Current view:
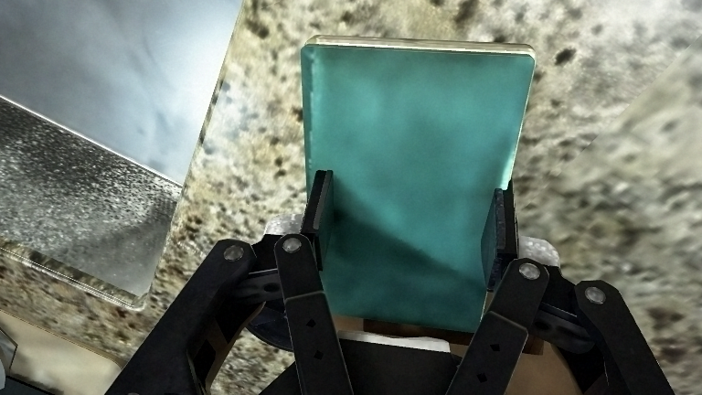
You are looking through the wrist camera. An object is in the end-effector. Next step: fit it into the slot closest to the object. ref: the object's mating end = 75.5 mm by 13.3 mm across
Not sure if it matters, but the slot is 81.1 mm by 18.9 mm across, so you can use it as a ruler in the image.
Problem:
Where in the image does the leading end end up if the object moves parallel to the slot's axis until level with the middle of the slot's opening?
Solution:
x=394, y=317
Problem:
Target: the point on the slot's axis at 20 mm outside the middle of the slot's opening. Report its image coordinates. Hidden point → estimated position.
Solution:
x=454, y=295
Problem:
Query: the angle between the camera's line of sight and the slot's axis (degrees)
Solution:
39 degrees
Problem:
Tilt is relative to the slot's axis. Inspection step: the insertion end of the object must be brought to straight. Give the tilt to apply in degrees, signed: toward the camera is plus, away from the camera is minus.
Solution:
-7°
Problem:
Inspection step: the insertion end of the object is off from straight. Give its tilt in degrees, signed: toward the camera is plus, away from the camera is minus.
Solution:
7°
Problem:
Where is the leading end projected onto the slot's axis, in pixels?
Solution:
x=449, y=321
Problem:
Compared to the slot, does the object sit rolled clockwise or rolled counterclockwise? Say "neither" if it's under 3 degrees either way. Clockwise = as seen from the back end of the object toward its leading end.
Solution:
neither
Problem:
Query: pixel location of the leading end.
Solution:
x=395, y=313
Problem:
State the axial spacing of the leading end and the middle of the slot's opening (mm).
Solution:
3.0 mm
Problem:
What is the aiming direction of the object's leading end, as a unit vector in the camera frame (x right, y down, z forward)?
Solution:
[-0.01, 0.87, 0.50]
